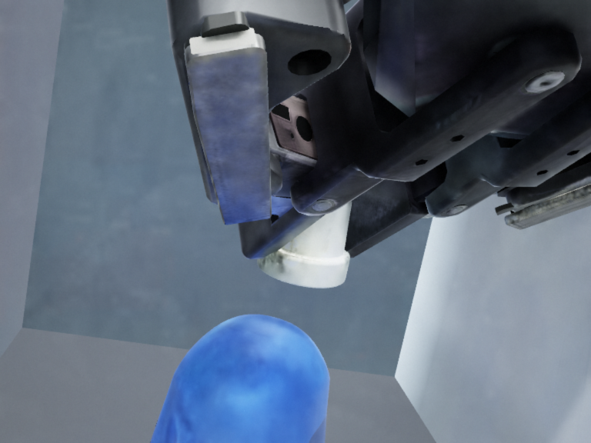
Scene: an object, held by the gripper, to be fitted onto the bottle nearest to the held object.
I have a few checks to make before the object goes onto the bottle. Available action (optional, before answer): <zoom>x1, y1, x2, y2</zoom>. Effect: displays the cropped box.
<zoom>180, 210, 380, 410</zoom>
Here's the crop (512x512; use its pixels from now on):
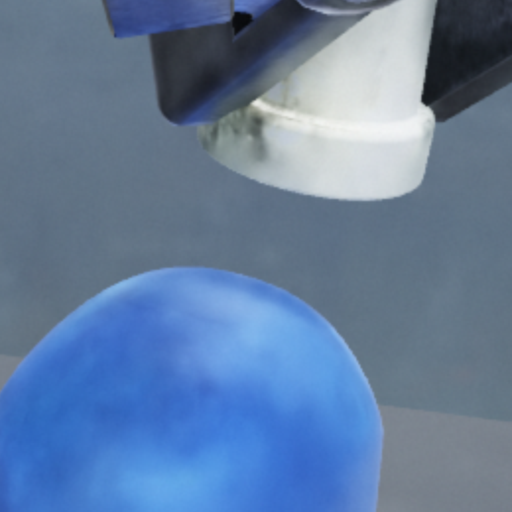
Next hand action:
Tilt the object's tail end 5 deg further from the camera, pivoting on its lower end. Shift the object 8 mm to the left and 9 mm nearer to the camera. Then push it straight on.
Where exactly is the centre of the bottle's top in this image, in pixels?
(213, 285)
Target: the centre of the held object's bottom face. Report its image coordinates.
(309, 155)
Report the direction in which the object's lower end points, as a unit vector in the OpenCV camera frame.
[-0.19, 0.95, 0.26]
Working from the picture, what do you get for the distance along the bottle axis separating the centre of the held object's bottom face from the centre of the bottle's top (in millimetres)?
14
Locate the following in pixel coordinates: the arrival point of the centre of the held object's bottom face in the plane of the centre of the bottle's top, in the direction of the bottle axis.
(286, 271)
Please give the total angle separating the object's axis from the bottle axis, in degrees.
5
